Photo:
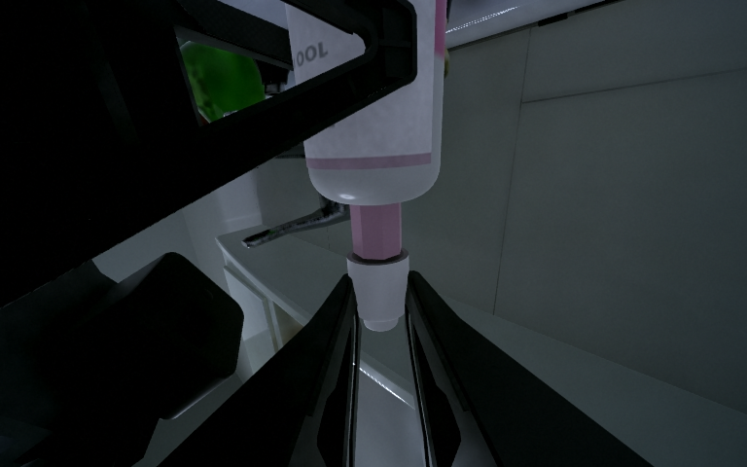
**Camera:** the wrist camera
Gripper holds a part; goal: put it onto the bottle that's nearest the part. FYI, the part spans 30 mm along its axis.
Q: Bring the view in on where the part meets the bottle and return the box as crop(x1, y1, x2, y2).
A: crop(330, 210, 460, 340)
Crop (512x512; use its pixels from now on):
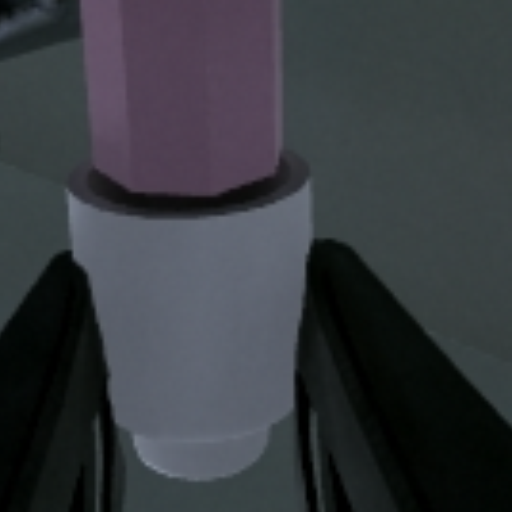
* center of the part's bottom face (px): (188, 172)
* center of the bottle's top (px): (190, 155)
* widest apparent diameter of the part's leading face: 244 px
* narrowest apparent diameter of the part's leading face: 82 px
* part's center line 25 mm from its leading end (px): (199, 402)
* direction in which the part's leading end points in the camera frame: [-0.05, -0.97, -0.25]
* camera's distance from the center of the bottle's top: 9.7 cm
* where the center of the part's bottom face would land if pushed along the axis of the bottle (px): (187, 155)

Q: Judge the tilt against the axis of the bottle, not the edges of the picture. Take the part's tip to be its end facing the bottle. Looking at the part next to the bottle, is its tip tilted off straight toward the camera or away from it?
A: Its tip is tilted off away from the camera.

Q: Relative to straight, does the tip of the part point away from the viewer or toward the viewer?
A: away

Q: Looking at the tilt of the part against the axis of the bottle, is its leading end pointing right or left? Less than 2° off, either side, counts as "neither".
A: neither

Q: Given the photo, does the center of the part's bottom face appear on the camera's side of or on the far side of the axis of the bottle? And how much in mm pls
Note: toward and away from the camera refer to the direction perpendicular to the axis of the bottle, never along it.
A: 0.0 mm
